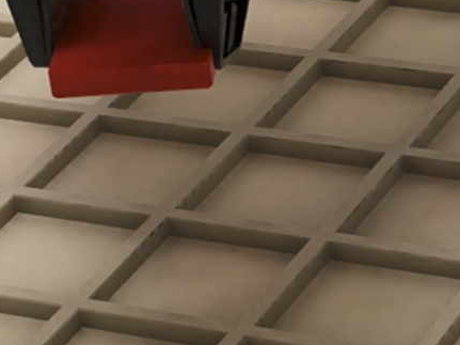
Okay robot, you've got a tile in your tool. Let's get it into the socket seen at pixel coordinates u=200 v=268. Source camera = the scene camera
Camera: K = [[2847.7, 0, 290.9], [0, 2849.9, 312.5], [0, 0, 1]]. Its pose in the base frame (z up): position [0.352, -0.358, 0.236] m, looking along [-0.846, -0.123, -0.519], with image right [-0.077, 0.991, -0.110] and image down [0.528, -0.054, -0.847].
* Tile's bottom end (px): [141, 55]
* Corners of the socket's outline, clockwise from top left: [167, 217], [310, 238], [236, 322], [88, 298]
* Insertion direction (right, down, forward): [0.11, 0.85, 0.52]
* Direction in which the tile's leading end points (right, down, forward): [0.11, 0.83, 0.54]
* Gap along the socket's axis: 34 mm
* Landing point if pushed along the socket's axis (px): [169, 240]

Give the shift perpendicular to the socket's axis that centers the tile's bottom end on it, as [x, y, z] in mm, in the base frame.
[9.6, 6.1, 0.0]

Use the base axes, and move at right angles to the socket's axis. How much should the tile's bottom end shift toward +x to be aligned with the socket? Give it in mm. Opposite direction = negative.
10

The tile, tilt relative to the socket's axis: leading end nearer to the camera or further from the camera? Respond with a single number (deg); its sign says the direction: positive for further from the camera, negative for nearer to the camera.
1

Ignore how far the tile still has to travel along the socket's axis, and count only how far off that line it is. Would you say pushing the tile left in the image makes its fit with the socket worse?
Yes

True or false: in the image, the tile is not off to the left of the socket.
False

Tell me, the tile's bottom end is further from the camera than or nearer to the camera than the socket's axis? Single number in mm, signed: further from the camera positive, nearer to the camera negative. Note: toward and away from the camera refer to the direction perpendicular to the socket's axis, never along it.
11

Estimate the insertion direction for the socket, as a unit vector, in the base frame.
[0.00, 0.00, -1.00]

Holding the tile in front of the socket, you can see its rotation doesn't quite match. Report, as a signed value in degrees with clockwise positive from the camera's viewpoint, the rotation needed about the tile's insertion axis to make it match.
+22 degrees

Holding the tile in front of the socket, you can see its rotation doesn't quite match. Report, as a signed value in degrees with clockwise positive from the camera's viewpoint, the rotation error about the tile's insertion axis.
-22 degrees

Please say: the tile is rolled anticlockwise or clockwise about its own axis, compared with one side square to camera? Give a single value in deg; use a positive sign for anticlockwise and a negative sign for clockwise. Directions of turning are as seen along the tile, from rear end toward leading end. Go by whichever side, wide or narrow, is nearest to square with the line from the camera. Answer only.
-11
